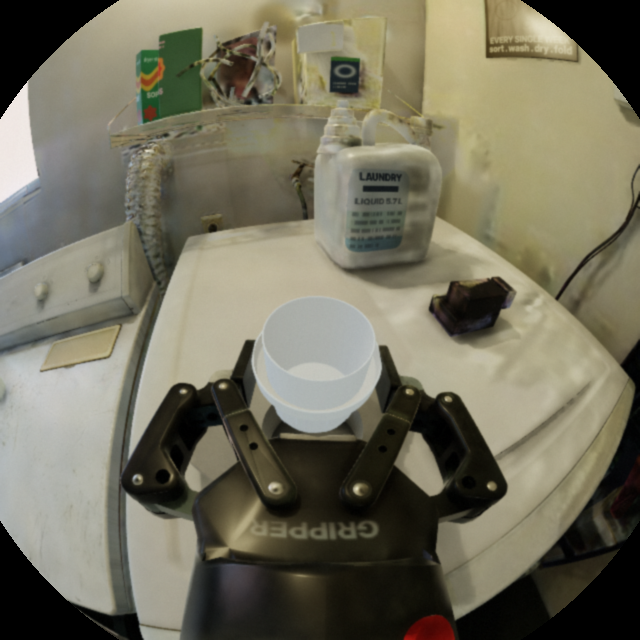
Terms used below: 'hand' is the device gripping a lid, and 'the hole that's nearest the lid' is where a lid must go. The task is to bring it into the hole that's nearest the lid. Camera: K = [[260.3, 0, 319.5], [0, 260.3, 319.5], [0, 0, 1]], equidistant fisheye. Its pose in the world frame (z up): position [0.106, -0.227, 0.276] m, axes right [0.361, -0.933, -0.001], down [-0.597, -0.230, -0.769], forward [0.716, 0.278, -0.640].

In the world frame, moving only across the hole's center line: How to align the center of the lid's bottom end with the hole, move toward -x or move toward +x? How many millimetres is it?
22 mm -x
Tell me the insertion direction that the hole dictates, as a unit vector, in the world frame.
[0.00, 0.00, -1.00]
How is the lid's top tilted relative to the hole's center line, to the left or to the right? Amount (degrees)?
3 degrees right
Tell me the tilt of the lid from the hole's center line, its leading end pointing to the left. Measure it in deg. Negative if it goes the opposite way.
3
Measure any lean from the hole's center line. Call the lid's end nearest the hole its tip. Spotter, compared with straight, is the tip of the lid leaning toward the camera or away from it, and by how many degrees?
Away from the camera, 5°
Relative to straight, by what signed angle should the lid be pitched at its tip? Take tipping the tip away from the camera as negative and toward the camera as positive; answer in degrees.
+5°
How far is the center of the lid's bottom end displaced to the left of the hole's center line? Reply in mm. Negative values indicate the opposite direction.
-2
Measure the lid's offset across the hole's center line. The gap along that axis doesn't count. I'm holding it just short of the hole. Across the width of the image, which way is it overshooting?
To the right.
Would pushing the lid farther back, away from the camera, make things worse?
Yes
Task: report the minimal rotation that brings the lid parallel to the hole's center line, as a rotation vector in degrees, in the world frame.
[-5, 3, 0]
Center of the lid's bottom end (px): [313, 395]
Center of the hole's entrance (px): [312, 427]
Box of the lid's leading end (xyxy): [272, 362, 354, 433]
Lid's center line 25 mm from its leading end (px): [315, 375]
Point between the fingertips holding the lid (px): [316, 348]
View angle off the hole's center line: 27 degrees
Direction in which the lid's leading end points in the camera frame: [-0.06, 0.71, 0.70]
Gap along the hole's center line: 5 mm
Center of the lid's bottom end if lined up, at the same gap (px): [312, 424]
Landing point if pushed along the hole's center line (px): [313, 398]
